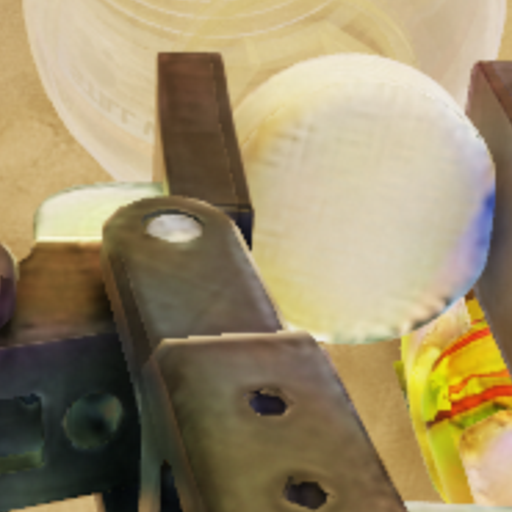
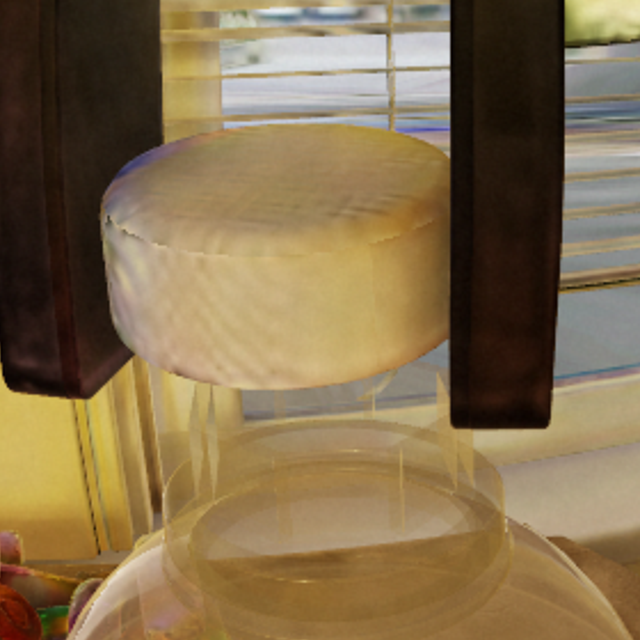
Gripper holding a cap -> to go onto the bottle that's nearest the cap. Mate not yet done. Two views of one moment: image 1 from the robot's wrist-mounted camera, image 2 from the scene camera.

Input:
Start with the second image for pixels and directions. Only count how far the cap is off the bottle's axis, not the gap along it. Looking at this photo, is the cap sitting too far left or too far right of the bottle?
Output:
It's sitting too far left.
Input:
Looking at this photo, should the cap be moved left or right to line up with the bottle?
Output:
It should be moved right.
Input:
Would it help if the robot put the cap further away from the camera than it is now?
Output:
No
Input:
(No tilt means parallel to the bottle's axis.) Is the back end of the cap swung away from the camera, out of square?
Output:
No
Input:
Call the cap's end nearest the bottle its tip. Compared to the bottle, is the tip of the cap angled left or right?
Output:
Right.
